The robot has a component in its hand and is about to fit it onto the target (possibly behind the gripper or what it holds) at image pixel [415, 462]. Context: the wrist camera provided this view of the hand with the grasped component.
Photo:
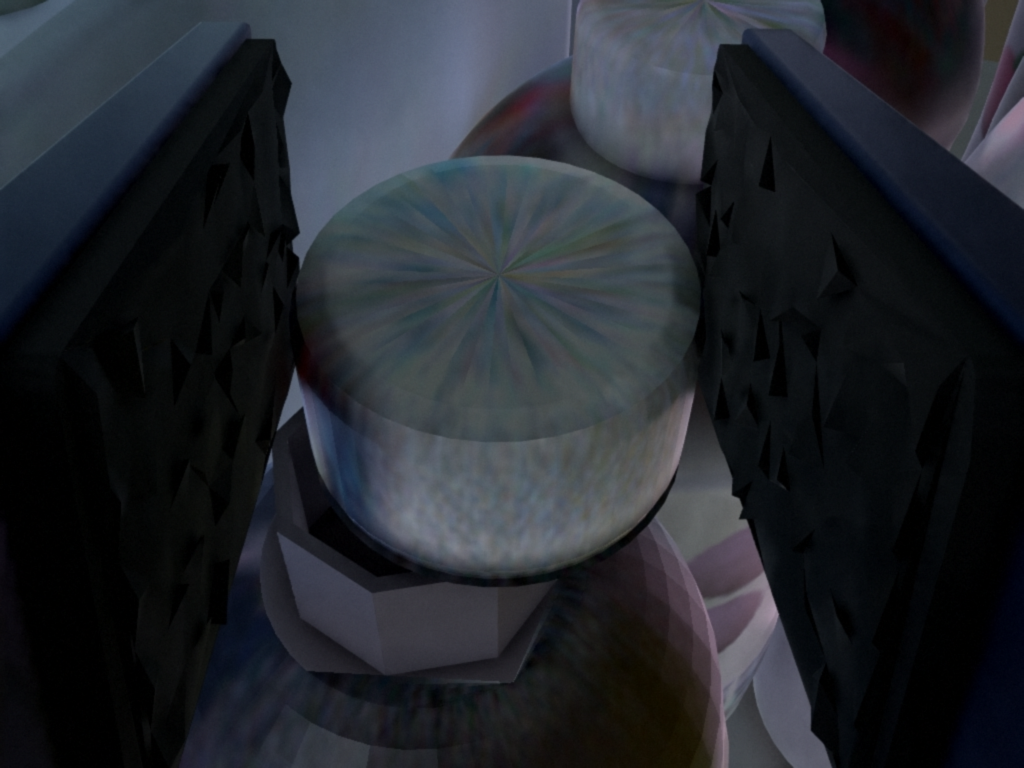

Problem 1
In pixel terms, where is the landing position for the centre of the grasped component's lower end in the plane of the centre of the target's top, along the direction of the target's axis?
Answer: [497, 446]
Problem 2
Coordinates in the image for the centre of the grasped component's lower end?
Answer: [497, 426]
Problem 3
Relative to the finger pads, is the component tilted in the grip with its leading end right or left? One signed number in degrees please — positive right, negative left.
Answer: 1
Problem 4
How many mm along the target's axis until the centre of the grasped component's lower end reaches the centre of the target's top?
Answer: 2.8 mm
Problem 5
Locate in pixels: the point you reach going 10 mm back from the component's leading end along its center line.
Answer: [496, 349]
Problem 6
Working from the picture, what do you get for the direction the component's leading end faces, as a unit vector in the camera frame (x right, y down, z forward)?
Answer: [0.00, 0.65, 0.76]
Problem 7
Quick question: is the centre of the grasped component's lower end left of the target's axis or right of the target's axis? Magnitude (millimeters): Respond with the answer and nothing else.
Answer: 7.3 mm right
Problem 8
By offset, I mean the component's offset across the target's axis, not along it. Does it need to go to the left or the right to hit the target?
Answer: left
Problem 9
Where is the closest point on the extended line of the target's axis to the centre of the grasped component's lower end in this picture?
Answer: [413, 442]
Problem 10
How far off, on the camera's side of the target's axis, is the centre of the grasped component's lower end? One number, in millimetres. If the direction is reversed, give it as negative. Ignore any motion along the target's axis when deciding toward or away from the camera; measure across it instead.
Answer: -1.3
